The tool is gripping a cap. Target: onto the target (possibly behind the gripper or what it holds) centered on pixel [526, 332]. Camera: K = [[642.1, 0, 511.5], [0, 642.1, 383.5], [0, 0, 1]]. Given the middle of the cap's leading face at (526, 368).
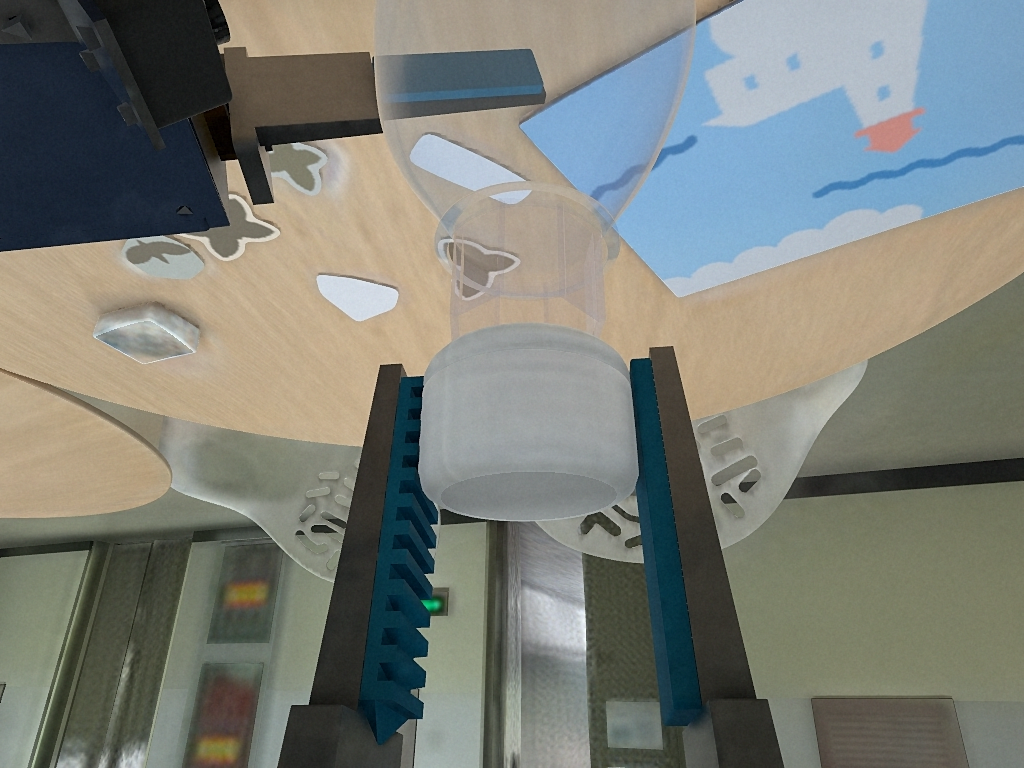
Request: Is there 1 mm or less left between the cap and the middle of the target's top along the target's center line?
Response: No
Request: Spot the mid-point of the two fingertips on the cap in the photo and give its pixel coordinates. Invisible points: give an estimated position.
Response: (528, 391)
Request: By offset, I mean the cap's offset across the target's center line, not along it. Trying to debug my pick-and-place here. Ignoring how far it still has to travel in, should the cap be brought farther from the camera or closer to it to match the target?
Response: Farther
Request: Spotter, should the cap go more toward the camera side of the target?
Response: No
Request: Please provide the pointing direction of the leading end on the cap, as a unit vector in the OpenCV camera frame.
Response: [-0.01, -0.90, 0.43]
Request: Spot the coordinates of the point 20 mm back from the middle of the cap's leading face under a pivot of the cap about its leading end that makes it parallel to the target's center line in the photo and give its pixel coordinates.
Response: (525, 487)
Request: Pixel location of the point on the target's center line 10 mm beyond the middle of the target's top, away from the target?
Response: (526, 385)
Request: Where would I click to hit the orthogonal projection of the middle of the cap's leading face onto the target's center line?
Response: (526, 373)
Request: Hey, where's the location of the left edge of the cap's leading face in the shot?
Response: (429, 369)
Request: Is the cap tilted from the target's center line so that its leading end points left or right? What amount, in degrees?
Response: Left, 1 degree
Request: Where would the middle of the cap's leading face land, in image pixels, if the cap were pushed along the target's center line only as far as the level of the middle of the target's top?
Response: (526, 326)
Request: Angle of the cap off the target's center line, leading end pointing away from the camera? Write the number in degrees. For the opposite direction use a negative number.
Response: +1
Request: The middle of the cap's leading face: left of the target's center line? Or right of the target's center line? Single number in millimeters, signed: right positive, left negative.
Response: 0.0
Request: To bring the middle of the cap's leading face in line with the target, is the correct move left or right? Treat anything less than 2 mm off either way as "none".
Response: none
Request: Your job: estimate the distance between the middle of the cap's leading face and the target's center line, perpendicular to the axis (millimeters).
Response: 2.0 mm
